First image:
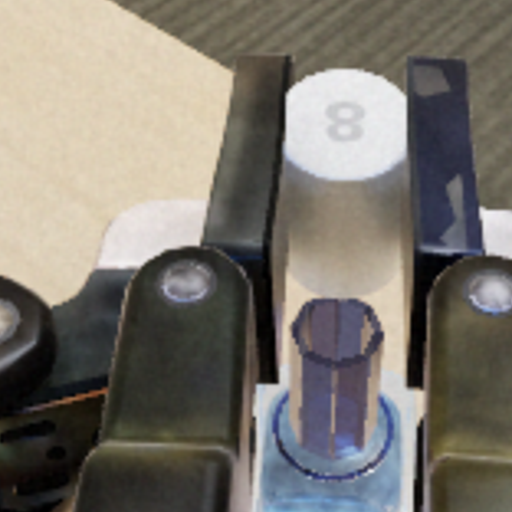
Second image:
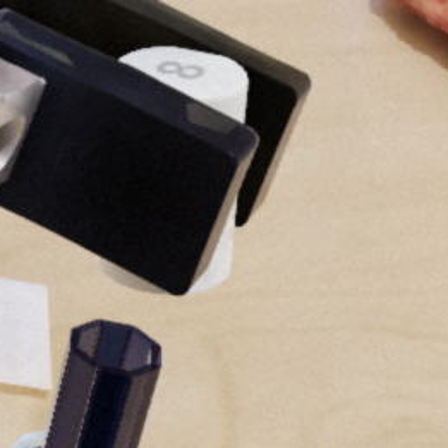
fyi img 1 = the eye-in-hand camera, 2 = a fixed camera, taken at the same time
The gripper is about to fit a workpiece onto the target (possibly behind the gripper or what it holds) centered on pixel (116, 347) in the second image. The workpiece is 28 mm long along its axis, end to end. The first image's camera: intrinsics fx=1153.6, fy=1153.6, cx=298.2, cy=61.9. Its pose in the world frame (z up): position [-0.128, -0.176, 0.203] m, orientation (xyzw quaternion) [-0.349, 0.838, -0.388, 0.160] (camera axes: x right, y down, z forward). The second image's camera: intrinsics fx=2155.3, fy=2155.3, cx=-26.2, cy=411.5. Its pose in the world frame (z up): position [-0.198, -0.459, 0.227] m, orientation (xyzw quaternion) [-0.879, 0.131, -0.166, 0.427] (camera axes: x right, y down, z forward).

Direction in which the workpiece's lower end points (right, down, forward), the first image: [0.02, 0.64, 0.77]
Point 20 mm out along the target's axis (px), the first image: [340, 237]
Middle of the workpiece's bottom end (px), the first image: [342, 242]
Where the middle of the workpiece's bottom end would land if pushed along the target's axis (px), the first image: [339, 311]
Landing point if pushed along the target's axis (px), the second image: [136, 357]
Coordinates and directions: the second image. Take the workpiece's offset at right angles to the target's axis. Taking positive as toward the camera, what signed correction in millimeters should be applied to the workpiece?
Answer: -1.2 mm
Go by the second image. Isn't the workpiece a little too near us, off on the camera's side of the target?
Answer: Yes
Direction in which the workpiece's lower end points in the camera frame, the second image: [-0.04, 0.85, 0.52]
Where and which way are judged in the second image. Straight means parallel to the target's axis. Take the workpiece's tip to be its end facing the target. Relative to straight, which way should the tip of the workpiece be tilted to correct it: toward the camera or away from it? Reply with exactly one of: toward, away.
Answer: away
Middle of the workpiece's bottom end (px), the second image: [162, 264]
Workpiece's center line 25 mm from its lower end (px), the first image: [345, 134]
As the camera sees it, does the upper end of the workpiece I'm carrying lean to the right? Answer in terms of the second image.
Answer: No
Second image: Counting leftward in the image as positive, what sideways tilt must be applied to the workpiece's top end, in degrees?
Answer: -9.1°
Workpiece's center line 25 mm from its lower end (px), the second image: [178, 89]
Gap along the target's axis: 15.3 mm
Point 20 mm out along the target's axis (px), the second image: [149, 224]
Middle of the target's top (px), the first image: [336, 329]
